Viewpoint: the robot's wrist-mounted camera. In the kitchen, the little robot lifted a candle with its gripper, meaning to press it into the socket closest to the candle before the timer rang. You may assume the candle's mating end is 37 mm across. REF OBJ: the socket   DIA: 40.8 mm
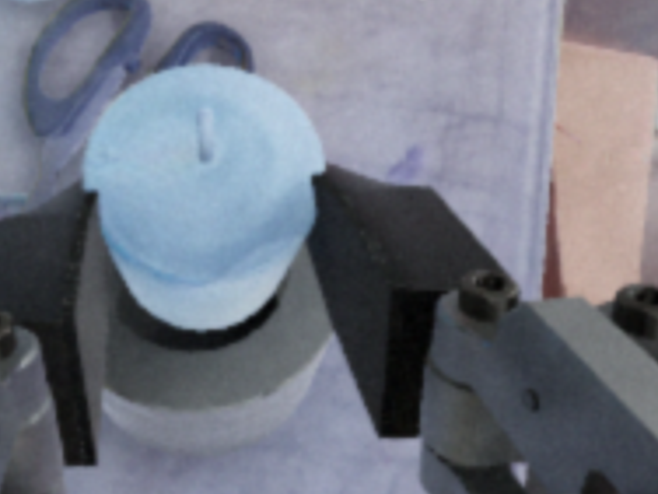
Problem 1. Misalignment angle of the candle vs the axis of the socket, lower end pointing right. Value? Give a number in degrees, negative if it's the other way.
-1
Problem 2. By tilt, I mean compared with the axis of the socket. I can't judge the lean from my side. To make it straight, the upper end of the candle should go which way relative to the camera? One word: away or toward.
away
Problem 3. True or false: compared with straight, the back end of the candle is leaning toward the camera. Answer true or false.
true
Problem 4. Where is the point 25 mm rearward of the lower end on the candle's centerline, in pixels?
(203,205)
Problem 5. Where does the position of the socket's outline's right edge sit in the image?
(290,252)
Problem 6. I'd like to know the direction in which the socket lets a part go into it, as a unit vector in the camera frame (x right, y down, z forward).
[0.03, 0.42, 0.91]
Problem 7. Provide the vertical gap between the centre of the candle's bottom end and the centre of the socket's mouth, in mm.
3.6
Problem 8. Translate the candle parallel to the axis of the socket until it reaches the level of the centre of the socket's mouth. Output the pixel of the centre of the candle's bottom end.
(202,260)
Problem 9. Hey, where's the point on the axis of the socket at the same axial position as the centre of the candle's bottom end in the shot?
(193,251)
